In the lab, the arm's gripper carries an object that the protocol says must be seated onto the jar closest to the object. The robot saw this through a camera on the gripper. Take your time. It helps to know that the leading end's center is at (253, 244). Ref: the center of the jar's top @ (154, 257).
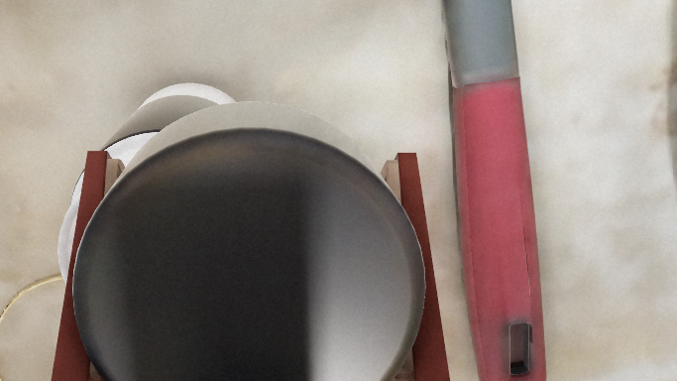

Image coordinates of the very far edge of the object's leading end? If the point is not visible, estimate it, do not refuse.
(224, 366)
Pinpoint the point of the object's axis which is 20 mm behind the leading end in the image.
(253, 298)
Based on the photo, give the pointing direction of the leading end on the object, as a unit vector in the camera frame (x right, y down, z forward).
[-0.08, -0.32, 0.94]
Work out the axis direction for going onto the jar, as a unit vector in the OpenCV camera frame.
[-0.08, -0.32, 0.95]
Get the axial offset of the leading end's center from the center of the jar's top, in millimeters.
26.8 mm
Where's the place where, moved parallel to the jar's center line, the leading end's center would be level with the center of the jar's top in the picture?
(253, 197)
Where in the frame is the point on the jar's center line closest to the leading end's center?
(132, 317)
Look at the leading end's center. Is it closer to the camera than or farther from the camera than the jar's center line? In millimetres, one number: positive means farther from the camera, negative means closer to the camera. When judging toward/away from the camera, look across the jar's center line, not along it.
-18.2
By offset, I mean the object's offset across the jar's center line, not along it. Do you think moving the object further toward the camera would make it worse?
Yes
